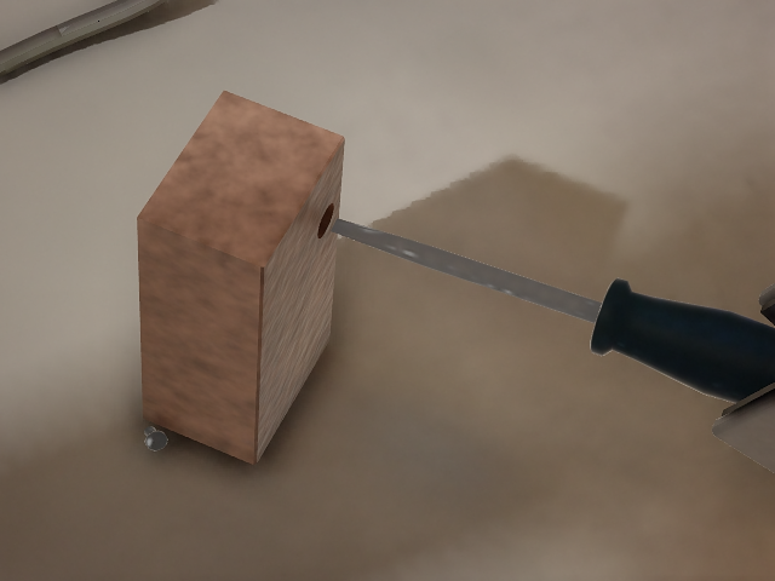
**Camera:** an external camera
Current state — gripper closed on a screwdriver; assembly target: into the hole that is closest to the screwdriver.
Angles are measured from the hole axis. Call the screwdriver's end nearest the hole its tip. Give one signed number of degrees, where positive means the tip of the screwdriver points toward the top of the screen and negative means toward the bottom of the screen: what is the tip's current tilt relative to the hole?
-3
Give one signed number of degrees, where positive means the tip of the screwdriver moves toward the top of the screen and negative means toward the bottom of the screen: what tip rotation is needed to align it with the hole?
3
